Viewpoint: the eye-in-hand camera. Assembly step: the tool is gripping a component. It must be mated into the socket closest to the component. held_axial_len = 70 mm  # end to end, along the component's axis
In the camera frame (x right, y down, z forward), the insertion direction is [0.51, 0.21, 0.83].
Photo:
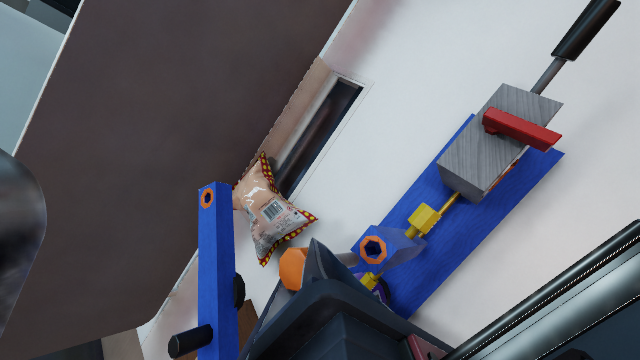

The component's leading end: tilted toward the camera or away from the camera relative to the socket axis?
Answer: Toward
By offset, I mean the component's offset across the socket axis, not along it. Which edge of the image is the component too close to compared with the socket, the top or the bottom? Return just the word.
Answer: bottom
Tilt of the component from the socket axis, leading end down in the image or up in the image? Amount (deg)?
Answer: Down, 1 deg
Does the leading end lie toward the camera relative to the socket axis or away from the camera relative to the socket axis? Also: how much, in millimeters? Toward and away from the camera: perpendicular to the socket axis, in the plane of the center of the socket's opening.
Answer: Away, 13 mm
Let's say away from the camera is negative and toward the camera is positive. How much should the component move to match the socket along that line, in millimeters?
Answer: +13 mm
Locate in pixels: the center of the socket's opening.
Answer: (372, 249)
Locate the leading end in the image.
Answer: (355, 258)
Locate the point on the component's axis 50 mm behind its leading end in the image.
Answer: (316, 265)
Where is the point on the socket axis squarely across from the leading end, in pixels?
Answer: (370, 249)
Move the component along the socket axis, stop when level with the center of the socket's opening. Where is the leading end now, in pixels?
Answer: (358, 258)
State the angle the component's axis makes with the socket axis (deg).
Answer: 4 deg
